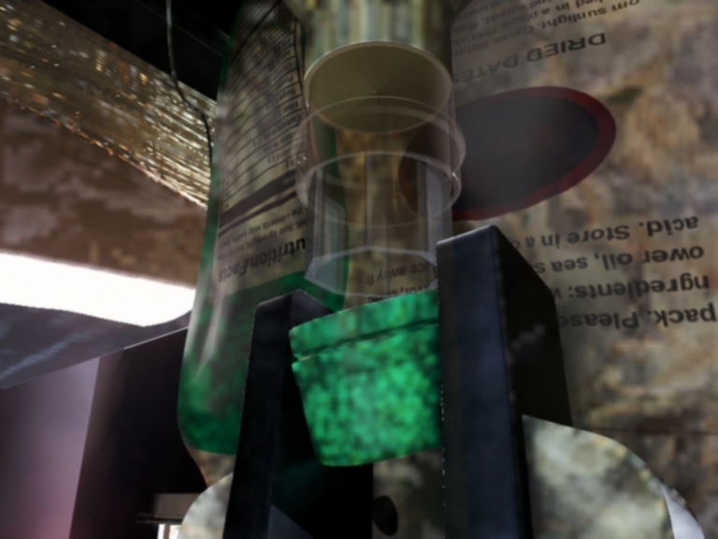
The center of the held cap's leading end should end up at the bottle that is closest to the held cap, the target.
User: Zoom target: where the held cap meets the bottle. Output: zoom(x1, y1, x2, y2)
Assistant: zoom(250, 180, 580, 510)
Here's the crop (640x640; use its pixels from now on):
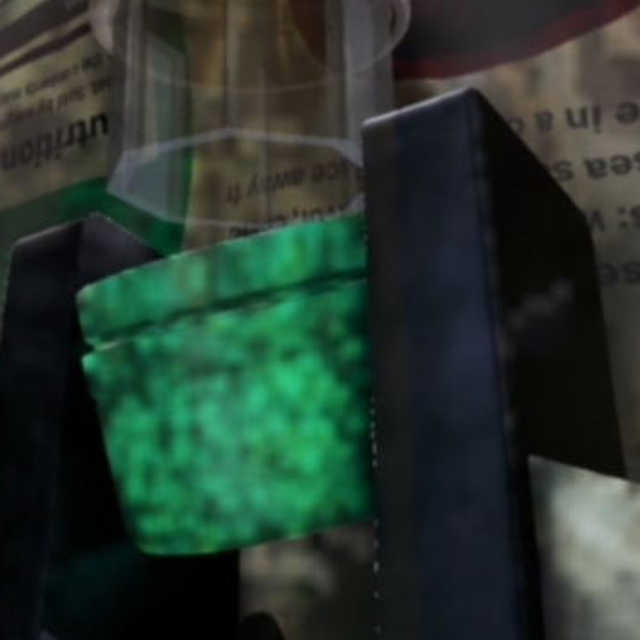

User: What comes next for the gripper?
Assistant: Tilt the held cap's tail end 14° to the left and 12° toward the viewer, pivoting on its leading end. Then push it straight on.
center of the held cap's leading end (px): [251, 252]
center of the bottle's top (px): [249, 185]
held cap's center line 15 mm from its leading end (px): [304, 467]
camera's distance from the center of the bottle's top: 8.4 cm
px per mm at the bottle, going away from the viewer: 4.8
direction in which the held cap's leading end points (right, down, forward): [-0.24, -0.96, 0.15]
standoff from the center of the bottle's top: 5 mm
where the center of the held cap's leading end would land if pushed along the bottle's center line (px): [250, 184]
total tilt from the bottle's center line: 18°
